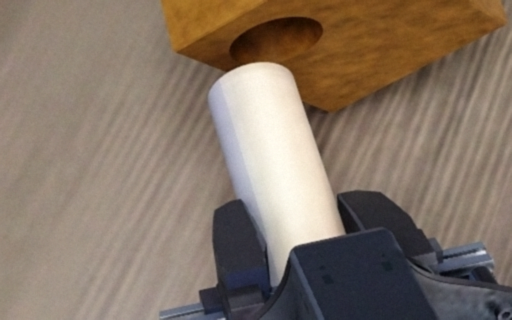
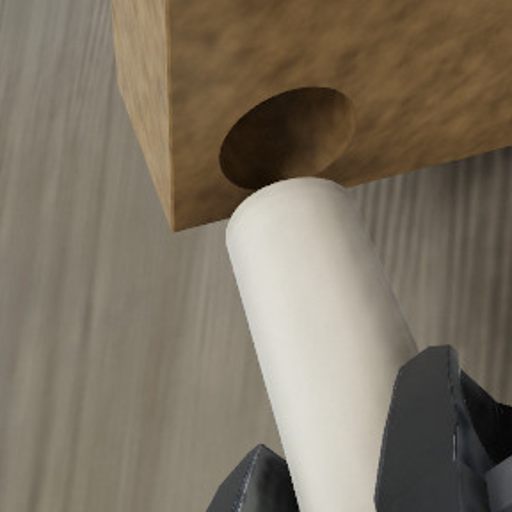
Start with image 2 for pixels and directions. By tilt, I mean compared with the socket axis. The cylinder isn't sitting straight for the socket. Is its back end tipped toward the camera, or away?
Toward
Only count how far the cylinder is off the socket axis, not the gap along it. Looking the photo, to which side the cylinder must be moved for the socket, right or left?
Right
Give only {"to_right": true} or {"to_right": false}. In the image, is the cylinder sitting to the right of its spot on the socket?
{"to_right": false}
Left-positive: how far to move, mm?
-7.5 mm
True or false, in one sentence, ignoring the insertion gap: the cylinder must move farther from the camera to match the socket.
False, it must not move farther from the camera.
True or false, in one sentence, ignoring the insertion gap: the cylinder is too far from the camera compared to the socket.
True, it is too far from the camera.
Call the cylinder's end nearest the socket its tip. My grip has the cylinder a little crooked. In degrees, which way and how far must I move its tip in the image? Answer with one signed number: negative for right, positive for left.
4.4°
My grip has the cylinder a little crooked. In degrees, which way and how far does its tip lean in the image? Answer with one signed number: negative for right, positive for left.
-4.4°
